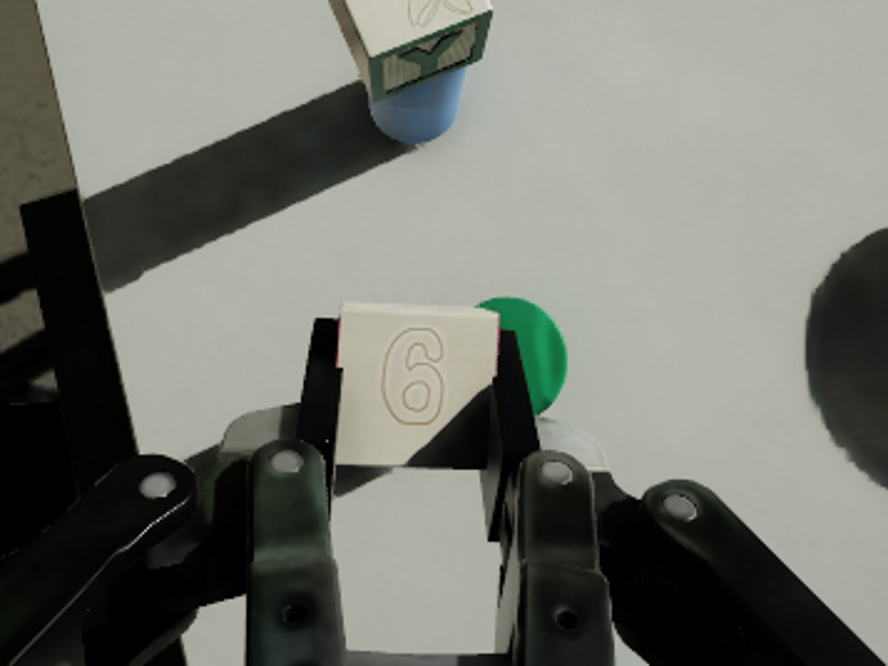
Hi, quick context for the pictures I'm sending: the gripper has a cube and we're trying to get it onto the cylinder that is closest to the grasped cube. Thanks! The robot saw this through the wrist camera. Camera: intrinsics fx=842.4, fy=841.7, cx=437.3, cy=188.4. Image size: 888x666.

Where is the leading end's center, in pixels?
(406,370)
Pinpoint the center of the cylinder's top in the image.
(507,359)
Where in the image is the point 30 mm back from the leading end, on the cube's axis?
(415,389)
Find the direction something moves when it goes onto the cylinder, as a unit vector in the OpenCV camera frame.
[-0.04, 0.23, 0.97]
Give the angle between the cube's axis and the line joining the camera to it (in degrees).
8 degrees
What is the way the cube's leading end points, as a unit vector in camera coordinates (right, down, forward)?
[-0.10, 0.09, 0.99]
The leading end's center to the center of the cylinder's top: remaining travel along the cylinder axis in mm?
Hard to tell when looking along the axis: probably 0 to 16 mm. A side view would help.
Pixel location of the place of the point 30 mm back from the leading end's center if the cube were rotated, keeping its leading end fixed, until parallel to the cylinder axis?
(406,367)
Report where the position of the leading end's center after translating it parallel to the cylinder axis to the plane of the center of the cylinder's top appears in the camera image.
(406,371)
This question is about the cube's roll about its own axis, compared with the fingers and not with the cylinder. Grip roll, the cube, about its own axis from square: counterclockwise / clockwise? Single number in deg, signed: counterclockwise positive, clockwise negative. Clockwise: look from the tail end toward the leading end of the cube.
1
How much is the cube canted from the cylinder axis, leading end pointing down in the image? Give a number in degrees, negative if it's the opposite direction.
-8
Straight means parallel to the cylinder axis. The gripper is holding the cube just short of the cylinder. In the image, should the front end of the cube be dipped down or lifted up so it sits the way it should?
down
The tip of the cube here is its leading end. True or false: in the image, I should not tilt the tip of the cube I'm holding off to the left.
True
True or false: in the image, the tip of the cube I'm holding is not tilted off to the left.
False
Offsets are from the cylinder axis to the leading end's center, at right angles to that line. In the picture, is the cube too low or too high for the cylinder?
It's too low in the picture.
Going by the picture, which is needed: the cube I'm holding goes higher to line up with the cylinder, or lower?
higher
